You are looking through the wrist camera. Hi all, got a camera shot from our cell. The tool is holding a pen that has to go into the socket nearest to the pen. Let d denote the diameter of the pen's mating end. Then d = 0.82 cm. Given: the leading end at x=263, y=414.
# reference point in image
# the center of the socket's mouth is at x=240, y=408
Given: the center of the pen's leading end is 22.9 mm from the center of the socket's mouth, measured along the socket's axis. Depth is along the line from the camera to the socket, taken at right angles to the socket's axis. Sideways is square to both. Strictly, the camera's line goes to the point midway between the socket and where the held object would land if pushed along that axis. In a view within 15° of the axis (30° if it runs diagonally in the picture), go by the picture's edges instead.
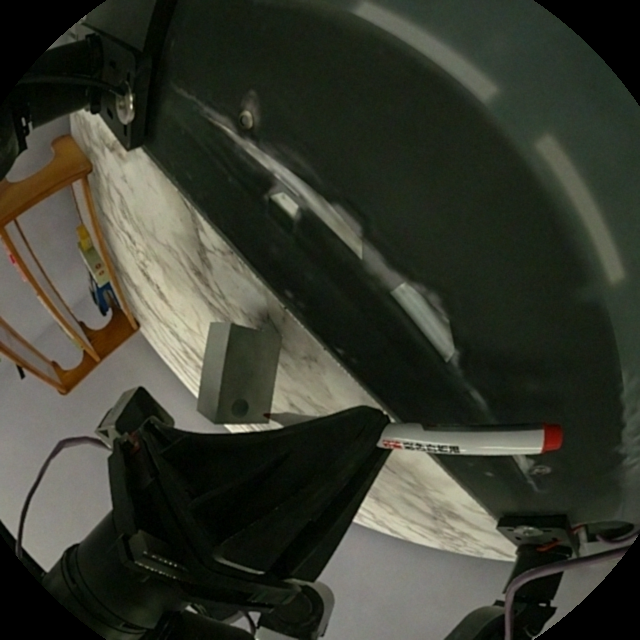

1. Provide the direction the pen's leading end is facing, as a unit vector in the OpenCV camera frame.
[-0.83, 0.08, 0.56]
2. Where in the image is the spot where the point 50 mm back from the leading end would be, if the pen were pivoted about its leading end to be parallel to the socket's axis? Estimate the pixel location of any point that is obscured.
x=335, y=444
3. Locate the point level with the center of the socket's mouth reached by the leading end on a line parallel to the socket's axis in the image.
x=242, y=404
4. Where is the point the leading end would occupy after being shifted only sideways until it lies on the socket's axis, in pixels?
x=261, y=419
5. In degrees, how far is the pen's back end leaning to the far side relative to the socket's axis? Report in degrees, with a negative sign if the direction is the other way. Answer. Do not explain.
4.5
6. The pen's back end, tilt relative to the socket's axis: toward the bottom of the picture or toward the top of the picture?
Up
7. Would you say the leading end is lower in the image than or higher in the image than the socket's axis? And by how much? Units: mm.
Higher, 3 mm
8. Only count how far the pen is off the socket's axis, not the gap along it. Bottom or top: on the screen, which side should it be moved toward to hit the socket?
bottom
